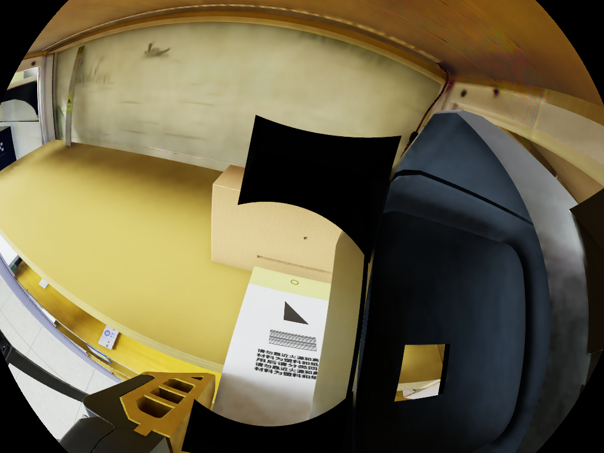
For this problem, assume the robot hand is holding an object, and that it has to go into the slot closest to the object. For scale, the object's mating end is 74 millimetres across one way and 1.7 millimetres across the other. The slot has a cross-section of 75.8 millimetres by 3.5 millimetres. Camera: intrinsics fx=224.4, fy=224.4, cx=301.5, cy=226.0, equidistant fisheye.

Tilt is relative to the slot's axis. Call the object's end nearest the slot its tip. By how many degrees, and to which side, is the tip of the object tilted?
2° to the left
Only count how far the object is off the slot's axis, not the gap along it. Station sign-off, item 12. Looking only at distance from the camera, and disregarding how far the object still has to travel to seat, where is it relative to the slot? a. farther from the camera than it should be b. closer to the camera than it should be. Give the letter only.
b
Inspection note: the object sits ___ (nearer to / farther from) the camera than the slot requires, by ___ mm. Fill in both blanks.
Nearer to, 3 mm
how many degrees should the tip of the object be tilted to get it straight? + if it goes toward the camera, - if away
+13°
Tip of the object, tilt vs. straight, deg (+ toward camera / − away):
-13°
